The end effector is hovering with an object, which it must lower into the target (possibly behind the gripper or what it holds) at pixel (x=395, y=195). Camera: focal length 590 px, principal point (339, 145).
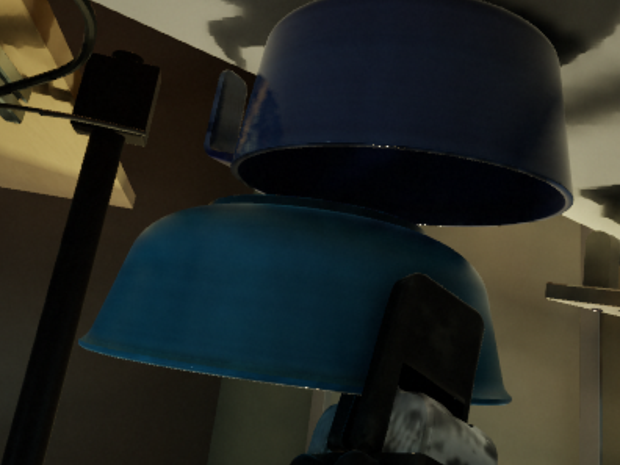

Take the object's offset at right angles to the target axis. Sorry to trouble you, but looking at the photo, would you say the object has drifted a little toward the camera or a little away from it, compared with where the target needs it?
toward
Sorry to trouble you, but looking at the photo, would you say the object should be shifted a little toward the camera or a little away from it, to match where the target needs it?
away
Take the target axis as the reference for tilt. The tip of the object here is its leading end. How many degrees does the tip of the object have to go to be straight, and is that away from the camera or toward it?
1.9°, toward the camera
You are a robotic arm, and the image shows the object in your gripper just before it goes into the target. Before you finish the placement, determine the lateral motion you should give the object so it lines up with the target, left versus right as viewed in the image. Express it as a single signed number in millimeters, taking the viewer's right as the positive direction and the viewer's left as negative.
+23.6 mm
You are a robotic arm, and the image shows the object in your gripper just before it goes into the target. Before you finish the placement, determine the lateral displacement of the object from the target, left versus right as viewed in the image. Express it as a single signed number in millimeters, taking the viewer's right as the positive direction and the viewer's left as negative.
-23.6 mm
